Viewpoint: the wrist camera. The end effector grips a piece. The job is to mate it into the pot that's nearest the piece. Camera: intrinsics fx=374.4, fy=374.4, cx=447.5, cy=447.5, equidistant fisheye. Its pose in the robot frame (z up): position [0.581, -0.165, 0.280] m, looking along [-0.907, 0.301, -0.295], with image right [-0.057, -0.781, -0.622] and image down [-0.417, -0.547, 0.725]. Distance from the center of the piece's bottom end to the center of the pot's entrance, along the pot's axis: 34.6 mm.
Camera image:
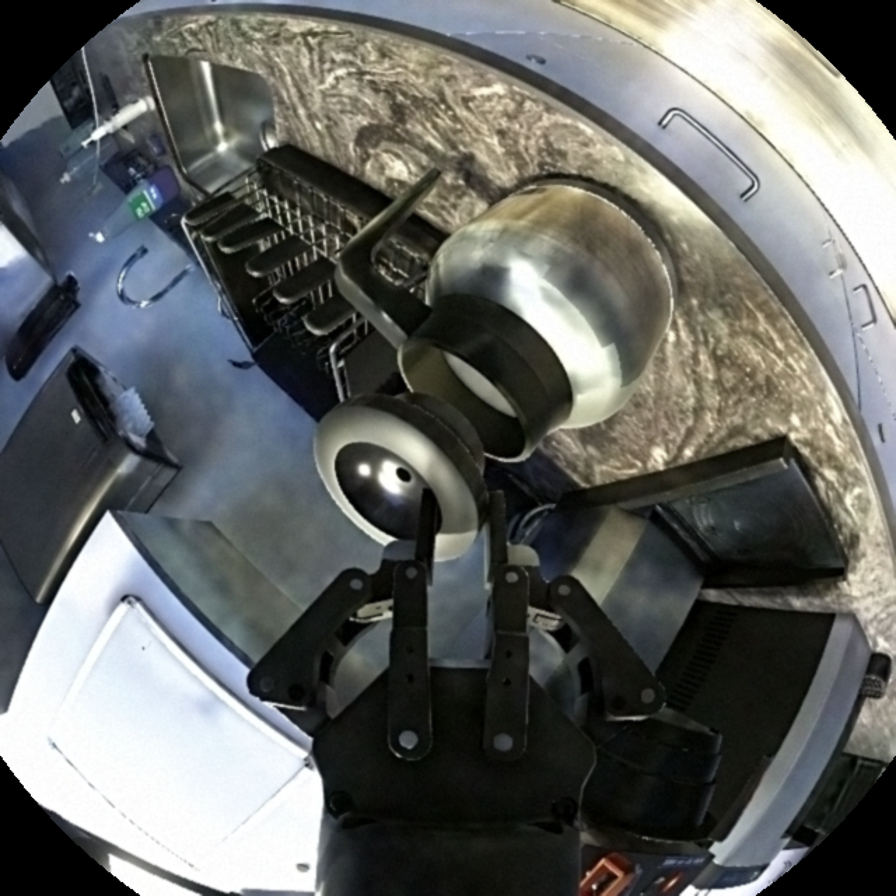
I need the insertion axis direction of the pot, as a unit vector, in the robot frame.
[0.00, 0.00, -1.00]
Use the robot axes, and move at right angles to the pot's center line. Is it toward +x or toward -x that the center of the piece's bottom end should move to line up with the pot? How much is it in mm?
-x, 11.3 mm
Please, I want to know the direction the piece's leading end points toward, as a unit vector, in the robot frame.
[-0.44, 0.16, -0.88]
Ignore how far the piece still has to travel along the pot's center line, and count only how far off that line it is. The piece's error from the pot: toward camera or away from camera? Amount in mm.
Toward camera, 12.8 mm.
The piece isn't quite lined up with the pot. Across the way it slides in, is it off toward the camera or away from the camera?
toward
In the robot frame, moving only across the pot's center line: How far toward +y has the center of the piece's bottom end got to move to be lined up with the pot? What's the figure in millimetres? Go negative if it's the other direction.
+6.5
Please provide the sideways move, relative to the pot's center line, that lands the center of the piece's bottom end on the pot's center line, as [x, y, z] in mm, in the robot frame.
[-11.3, 6.5, 0.0]
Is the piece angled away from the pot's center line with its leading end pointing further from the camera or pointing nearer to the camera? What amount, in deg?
further, 28 deg
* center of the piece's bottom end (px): (429, 446)
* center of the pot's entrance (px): (460, 405)
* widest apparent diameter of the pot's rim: 156 px
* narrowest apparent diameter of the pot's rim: 63 px
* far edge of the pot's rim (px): (443, 425)
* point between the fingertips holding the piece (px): (462, 502)
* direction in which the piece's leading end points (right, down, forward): [0.45, -0.55, 0.71]
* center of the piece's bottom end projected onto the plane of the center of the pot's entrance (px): (468, 401)
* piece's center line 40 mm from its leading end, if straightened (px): (379, 503)
